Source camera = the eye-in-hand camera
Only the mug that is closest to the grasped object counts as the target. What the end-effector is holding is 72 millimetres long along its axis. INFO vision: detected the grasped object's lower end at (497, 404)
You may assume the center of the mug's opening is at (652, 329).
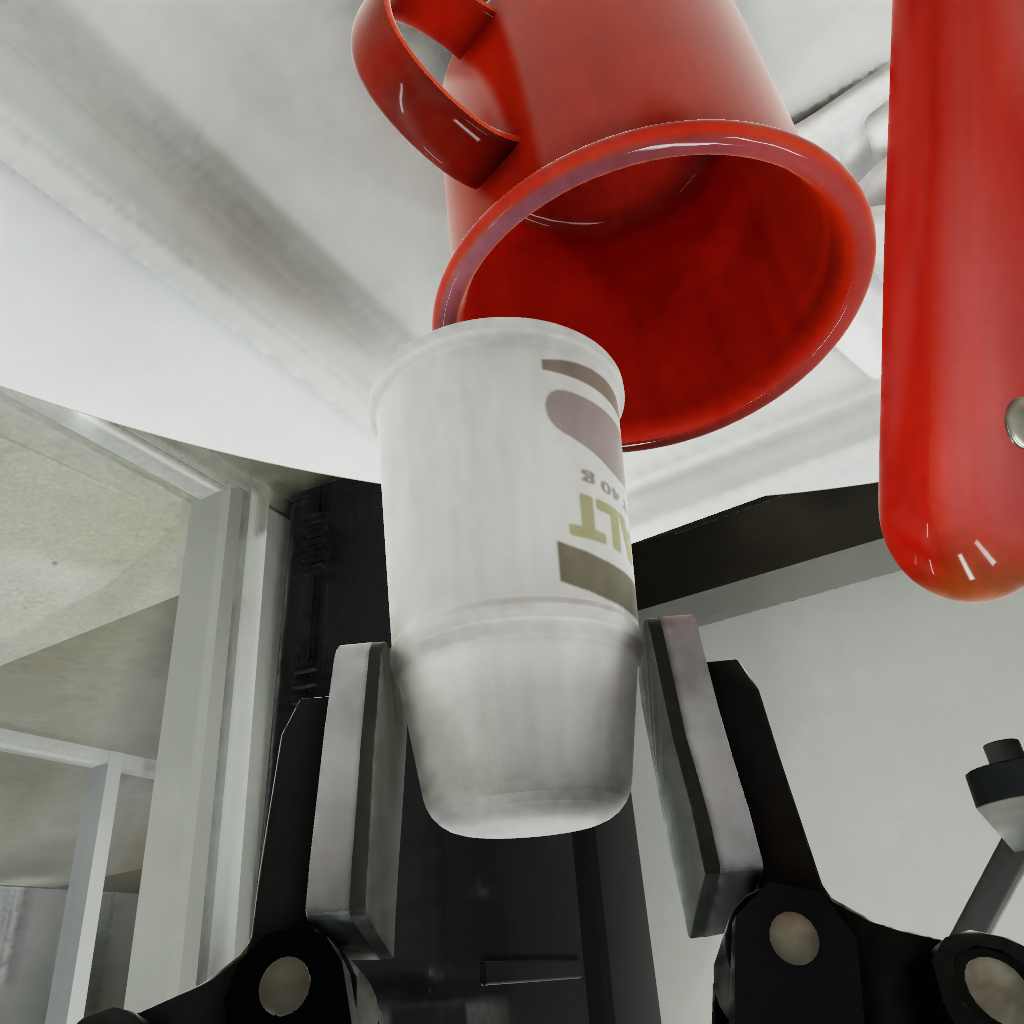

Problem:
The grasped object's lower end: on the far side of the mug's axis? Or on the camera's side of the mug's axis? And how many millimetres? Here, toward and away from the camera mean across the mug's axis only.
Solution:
Camera's side, 17.8 mm
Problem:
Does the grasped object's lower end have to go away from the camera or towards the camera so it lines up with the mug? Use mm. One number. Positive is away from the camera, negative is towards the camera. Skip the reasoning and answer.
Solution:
17.8
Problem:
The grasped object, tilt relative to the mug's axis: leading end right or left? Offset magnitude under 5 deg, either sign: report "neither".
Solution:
neither
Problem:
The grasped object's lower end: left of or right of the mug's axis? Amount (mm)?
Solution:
Left, 32.3 mm
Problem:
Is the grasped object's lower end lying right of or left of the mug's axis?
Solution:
Left
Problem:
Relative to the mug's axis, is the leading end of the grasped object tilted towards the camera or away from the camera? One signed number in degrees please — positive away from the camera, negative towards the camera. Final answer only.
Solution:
-1
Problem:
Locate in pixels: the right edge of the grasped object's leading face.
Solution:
(622, 382)
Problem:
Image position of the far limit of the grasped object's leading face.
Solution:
(519, 469)
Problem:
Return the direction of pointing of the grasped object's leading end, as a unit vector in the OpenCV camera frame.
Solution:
[-0.07, -0.87, 0.49]
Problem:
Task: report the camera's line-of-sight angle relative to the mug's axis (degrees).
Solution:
48 deg
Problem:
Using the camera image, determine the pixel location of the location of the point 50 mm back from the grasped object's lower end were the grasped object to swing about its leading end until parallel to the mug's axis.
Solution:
(524, 667)
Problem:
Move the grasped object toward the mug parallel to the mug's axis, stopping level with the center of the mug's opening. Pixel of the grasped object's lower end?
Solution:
(486, 301)
